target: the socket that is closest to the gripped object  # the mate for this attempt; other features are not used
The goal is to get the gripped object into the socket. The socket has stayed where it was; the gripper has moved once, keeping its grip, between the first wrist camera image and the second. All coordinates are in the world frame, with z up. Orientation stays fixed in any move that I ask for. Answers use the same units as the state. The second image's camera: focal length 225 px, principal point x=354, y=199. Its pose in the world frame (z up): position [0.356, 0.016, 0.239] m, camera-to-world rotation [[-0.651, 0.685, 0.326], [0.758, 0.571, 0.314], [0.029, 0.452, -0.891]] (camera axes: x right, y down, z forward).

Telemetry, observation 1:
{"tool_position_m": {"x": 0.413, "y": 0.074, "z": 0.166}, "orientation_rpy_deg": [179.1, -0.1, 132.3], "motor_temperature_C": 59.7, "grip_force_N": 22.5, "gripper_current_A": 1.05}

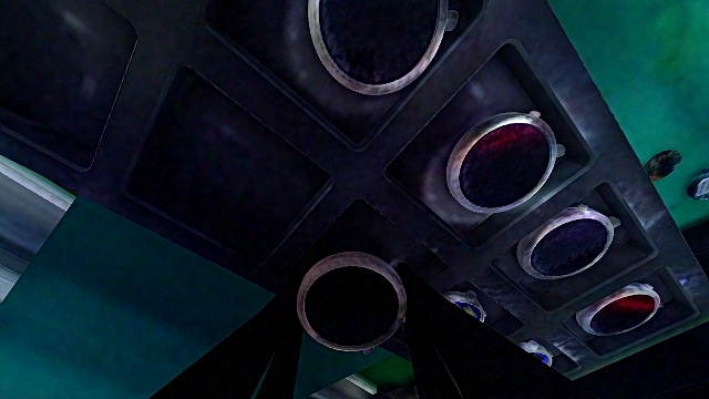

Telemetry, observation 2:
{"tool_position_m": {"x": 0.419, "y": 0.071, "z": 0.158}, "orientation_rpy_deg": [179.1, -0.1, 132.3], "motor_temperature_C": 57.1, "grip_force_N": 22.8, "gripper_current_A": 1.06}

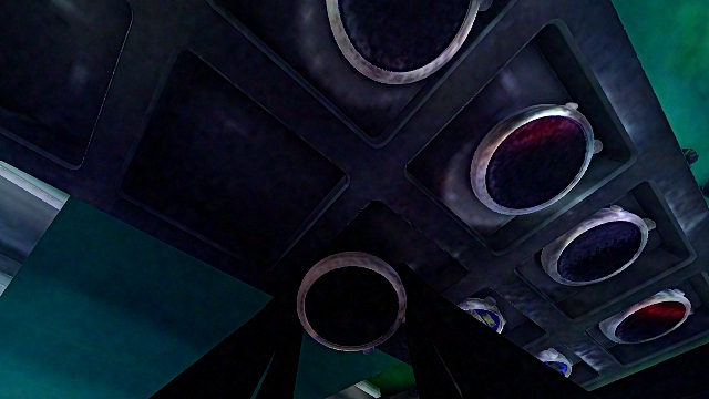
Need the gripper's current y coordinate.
0.071 m
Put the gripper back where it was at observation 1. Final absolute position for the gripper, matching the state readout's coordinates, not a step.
{"x": 0.413, "y": 0.074, "z": 0.166}
